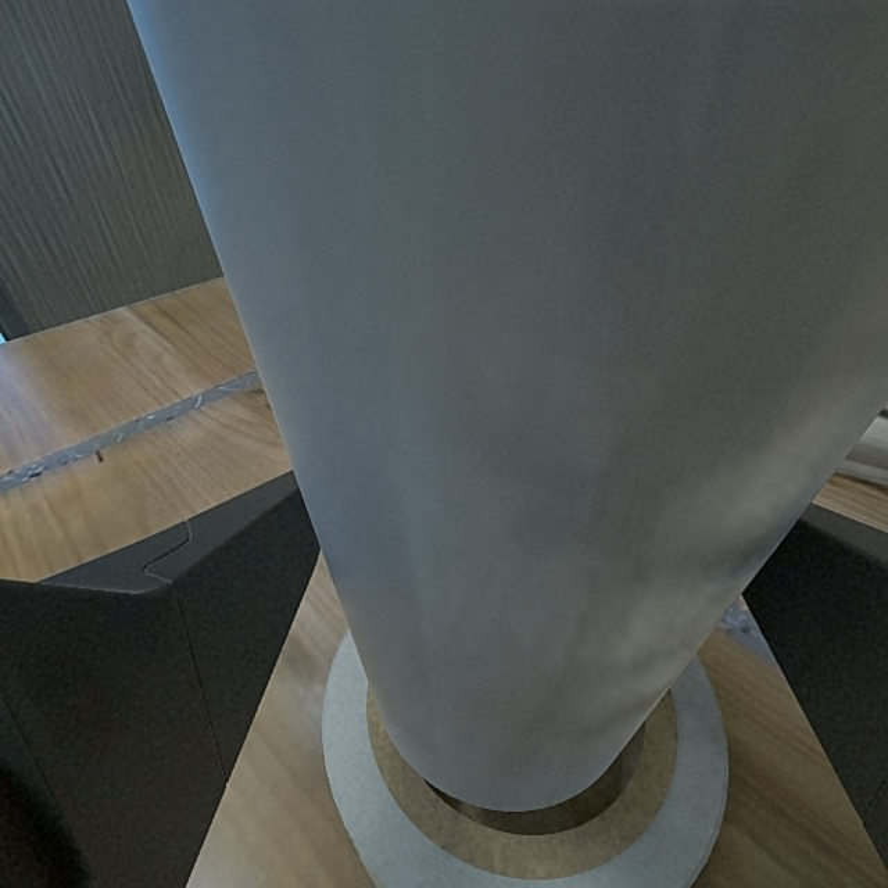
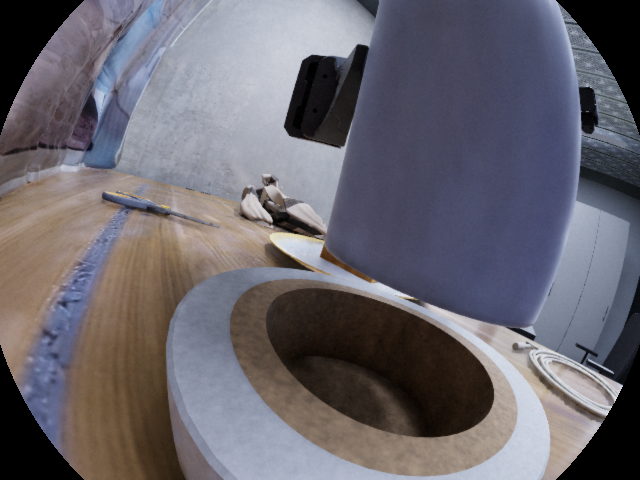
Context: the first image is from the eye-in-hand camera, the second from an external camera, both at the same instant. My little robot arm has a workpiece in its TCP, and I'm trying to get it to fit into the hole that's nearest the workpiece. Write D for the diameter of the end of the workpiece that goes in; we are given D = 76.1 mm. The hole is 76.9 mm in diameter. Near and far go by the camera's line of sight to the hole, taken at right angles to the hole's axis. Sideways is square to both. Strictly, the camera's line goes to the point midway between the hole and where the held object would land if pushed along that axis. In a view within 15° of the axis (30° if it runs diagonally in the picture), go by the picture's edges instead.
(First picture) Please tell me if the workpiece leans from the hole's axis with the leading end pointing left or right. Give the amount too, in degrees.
1° left
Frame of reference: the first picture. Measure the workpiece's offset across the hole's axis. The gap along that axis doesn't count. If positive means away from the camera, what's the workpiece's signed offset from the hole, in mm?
-5.1 mm
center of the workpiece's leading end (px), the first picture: (500, 664)
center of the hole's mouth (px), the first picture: (517, 687)
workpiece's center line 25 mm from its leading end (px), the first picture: (506, 614)
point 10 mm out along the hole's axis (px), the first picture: (519, 671)
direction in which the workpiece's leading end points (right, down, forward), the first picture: [0.01, 0.78, 0.63]
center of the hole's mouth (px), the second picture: (389, 340)
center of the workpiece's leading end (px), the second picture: (430, 279)
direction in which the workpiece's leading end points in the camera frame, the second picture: [-0.29, 0.95, 0.12]
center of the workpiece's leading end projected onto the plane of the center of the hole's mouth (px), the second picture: (403, 338)
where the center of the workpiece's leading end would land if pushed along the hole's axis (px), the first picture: (498, 700)
